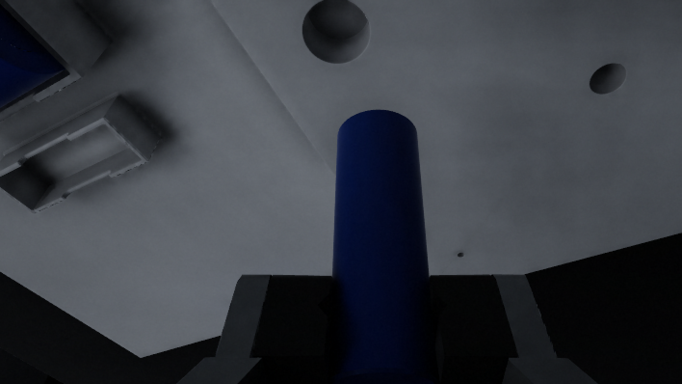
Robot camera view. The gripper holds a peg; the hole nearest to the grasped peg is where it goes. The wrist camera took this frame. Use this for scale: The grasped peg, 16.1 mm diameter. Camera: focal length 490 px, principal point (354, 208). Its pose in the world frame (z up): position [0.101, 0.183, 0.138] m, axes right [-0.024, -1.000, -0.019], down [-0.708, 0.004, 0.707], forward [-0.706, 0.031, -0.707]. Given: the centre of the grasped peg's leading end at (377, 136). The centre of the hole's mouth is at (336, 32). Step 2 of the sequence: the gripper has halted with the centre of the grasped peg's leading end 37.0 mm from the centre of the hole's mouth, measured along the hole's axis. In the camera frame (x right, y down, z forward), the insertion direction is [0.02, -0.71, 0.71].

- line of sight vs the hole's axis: 25°
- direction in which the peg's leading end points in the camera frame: [0.01, -0.83, 0.56]
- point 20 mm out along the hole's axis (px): (332, 73)
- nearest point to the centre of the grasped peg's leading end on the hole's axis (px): (327, 118)
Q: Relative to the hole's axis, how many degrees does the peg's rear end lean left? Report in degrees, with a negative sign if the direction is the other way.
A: -1
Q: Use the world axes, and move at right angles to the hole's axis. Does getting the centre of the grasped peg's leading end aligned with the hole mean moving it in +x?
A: yes
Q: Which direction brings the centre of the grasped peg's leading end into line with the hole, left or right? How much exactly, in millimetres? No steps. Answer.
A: 10.0 mm left
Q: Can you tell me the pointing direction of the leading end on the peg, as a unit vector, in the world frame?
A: [0.20, 0.01, -0.98]
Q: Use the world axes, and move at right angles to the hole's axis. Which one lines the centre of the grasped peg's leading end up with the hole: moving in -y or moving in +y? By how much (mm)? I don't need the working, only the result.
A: 9.8 mm +y
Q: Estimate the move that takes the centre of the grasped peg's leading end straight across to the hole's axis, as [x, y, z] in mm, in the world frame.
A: [4.5, 9.8, 0.0]
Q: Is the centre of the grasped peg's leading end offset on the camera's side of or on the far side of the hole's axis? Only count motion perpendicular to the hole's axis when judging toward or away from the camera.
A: far side
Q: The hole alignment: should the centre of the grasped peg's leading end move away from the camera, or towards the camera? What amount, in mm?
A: 4.0 mm towards
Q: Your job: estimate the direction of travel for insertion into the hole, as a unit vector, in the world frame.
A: [0.00, 0.00, -1.00]
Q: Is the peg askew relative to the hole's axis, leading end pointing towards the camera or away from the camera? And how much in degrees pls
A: 11° towards
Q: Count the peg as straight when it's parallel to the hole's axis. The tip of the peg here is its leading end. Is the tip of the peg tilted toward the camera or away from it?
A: toward
